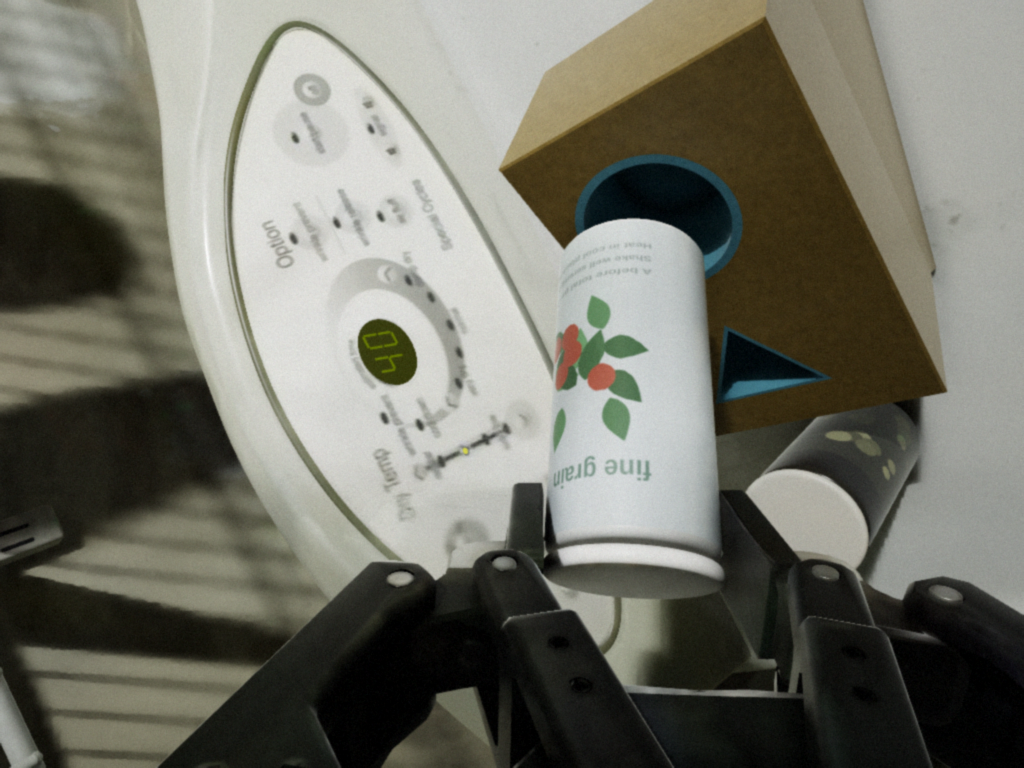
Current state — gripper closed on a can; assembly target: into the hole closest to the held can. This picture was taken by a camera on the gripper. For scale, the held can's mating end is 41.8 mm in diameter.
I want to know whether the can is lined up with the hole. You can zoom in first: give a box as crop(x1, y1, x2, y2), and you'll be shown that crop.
crop(320, 100, 900, 680)
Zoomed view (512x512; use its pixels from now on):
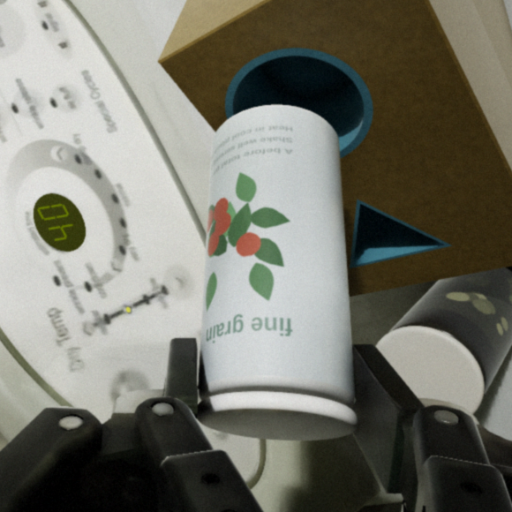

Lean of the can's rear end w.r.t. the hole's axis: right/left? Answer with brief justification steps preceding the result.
Leading end at (274, 143)
50 mm back along its center line: (272, 281)
If it were straight, that would be at (244, 260)
The difference has a component of 31.8 px right
At about 3.52 px/mm, that's 31.8 / 3.52 = 9.0 mm
Its rear end leans asin(9.0 / 50) = 10° that way, so its leading end points left
So: right

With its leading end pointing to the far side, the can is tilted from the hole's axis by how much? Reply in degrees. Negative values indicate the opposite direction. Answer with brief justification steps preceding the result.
Leading end at (274, 143)
50 mm back along its center line: (272, 281)
If it were straight, that would be at (244, 260)
The difference has a component of 18.9 px to the far side
At about 2.07 px/mm, that's 18.9 / 2.07 = 9.1 mm
Its rear end leans asin(9.1 / 50) = 10° that way, so its leading end points to the near side
So: -10

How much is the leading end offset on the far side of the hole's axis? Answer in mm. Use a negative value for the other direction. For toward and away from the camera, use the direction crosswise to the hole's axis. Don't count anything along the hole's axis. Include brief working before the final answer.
Leading end at (274, 143), hole at (296, 113)
Gap along the axis ≈ 11.6 mm
Pushed straight in, it lands at (279, 121)
Its miss has a component of 11.1 px to the far side
Scale that way ≈ 2.37 px/mm
Offset = 11.1 / 2.37 = 4.7 mm
So: 4.7
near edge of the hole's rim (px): (310, 57)
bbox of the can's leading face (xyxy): [213, 102, 337, 177]
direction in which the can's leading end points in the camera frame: [0.09, -0.89, 0.45]
